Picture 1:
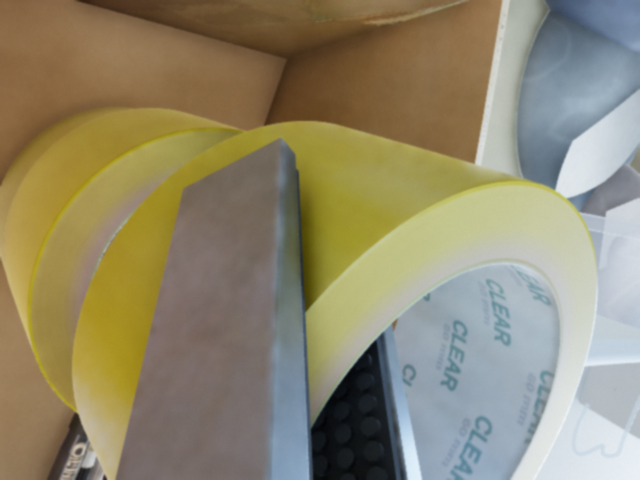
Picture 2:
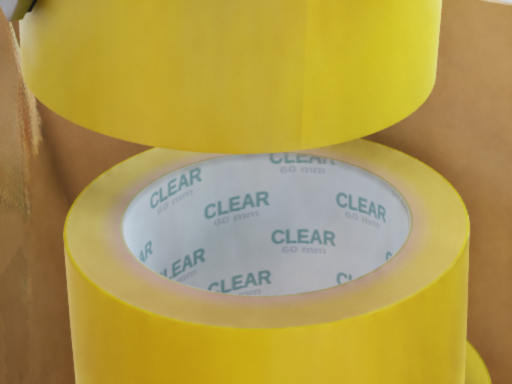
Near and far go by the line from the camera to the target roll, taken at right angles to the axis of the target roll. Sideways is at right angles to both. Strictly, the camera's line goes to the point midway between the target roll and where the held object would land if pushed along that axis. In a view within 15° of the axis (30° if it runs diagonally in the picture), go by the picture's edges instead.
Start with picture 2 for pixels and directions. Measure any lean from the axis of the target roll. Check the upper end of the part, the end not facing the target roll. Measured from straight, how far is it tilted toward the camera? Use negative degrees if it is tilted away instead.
-1.6°
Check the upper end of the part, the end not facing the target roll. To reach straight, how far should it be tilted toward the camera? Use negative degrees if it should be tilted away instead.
1.6°
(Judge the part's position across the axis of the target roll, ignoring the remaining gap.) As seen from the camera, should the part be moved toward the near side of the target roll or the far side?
near
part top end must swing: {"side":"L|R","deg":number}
{"side":"L","deg":3.0}
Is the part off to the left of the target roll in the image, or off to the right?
It's off to the left.
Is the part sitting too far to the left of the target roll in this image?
Yes
